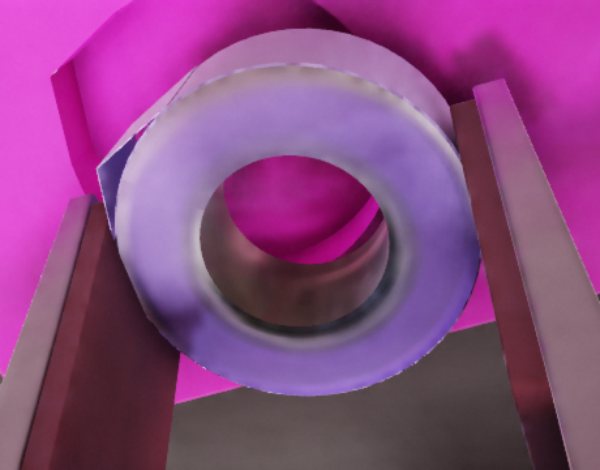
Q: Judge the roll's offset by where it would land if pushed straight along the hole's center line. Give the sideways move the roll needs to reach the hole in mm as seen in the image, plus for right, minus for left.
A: -12.6 mm
